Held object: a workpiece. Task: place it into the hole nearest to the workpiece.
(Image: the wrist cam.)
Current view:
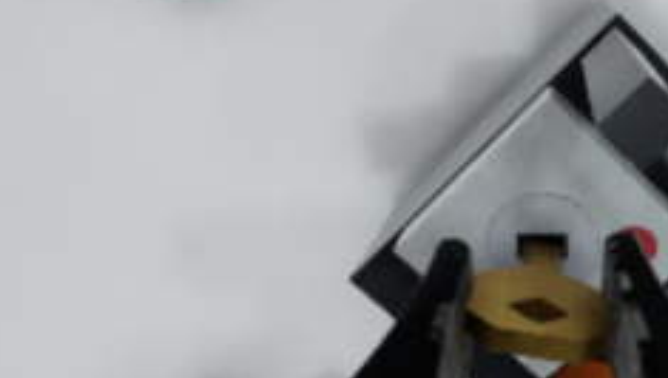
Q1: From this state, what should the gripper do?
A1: Swing the workpiece's rear end 6 degrees away from the camera, pivoting on its leading end. Turn it 10 degrees counterclockwise, as seen from its rear end. Then slide it straight in.
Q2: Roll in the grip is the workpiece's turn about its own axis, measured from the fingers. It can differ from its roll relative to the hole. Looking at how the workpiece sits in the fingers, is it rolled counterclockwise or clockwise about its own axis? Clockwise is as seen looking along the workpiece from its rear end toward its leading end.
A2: clockwise
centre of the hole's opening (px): (542, 246)
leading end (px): (542, 247)
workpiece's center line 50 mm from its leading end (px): (535, 335)
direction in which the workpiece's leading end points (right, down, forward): [0.09, -0.21, 0.97]
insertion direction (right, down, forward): [0.08, -0.31, 0.95]
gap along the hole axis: 0 mm
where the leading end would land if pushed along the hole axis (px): (542, 246)
